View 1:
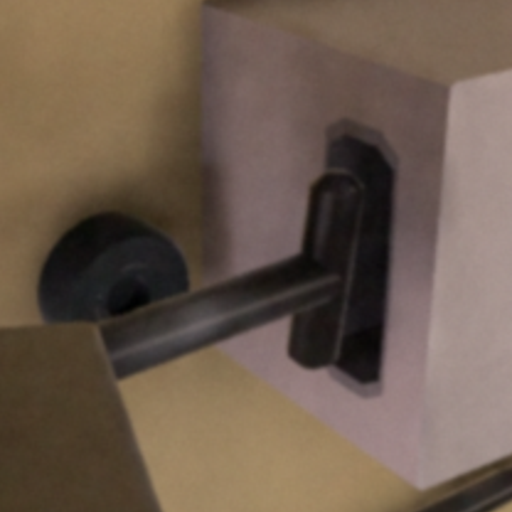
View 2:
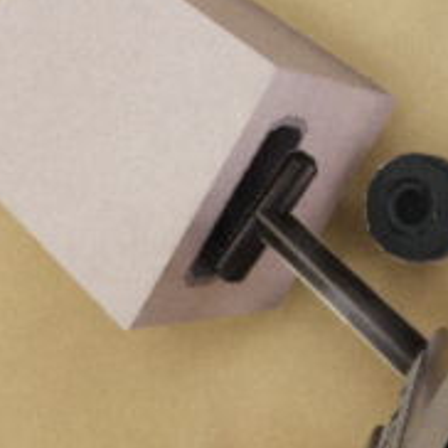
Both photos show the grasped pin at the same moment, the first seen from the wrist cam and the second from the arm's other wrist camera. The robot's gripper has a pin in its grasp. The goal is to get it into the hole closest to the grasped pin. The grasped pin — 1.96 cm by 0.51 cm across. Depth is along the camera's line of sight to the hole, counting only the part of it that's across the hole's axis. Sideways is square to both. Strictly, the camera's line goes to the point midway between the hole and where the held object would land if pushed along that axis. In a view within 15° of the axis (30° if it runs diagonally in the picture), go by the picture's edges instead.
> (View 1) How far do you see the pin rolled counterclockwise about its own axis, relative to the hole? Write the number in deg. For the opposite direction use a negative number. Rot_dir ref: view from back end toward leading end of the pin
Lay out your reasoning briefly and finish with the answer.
Across its leading end, its midline runs from (328, 356) to (357, 168)
Matched to the hole, that would run from (336, 361) to (348, 164)
So it's rolled about 6° clockwise
Final answer: -6

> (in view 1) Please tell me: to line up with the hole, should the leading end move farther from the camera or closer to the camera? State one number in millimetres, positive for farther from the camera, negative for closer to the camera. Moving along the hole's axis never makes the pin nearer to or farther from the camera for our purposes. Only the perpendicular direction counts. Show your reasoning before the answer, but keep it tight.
View 1: leading end at (342, 266), hole at (354, 263)
View 2: leading end at (255, 205), hole at (247, 202)
Let g be the gap along the axis, d the offset away from view 1's camera, and s the offset downward in view 1
s ≈ 0.0 mm
In view 1 it looks 1.1 mm out along the axis: 0.8 g + 0.59 d = 1.1
In view 2 it looks -0.3 mm across the axis (down is positive): -0.77 d - 0.64 s = -0.3
Solving: g = 1.1 mm, d = 0.4 mm
Final answer: -0.4

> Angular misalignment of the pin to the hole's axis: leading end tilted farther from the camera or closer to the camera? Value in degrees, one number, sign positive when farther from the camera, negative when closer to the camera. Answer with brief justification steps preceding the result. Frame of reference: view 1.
If it were straight, the pin would be seen about 54° from end-on
It's seen about 48° from end-on
Its back end leans 54 - 48 = 6° closer to the camera, so its leading end points farther from the camera
Final answer: 6

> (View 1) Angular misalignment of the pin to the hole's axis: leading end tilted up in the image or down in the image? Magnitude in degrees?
up, 3 degrees
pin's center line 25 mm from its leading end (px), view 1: (124, 346)
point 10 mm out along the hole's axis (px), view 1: (265, 289)
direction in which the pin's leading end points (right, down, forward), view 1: [0.80, -0.27, 0.54]
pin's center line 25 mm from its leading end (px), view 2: (386, 330)
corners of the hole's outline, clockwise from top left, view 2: (273, 123), (307, 128), (223, 275), (184, 278)
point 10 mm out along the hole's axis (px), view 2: (301, 246)
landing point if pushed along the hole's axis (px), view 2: (249, 201)
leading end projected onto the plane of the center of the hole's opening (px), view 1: (352, 263)

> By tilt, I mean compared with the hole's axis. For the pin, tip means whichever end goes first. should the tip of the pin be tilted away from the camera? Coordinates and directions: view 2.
no

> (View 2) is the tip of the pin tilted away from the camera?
yes
